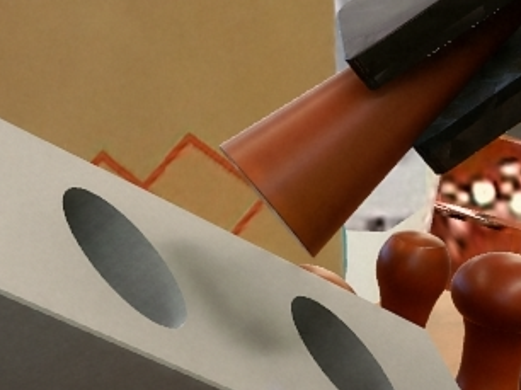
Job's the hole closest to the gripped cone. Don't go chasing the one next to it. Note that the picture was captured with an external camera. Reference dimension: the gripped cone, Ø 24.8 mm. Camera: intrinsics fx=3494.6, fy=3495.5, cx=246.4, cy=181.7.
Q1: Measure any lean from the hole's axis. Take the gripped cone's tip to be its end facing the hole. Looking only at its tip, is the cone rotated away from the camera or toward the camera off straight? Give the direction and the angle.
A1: Toward the camera, 18°
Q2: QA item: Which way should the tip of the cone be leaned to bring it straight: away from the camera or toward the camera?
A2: The tip should be leaned 18° away from the camera.
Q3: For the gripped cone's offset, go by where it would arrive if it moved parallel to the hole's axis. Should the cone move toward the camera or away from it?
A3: toward
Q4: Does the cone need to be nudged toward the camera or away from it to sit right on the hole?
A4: Toward it
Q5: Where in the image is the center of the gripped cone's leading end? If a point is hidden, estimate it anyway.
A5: (265, 202)
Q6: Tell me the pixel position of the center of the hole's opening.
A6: (125, 257)
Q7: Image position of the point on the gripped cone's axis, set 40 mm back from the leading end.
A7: (447, 50)
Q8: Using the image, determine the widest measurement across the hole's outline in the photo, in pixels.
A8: 178 px
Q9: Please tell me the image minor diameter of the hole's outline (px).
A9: 59 px
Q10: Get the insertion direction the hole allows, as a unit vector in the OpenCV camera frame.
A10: [-0.73, 0.62, 0.29]
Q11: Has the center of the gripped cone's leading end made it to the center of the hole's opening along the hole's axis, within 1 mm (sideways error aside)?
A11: No
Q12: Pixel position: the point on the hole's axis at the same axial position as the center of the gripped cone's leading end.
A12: (210, 184)
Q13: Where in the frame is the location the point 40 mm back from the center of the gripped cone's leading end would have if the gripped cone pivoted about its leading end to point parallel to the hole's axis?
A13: (442, 52)
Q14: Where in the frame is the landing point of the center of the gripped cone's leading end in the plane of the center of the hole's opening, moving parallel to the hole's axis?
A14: (182, 273)
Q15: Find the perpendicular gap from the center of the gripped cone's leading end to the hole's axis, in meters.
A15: 0.0190 m
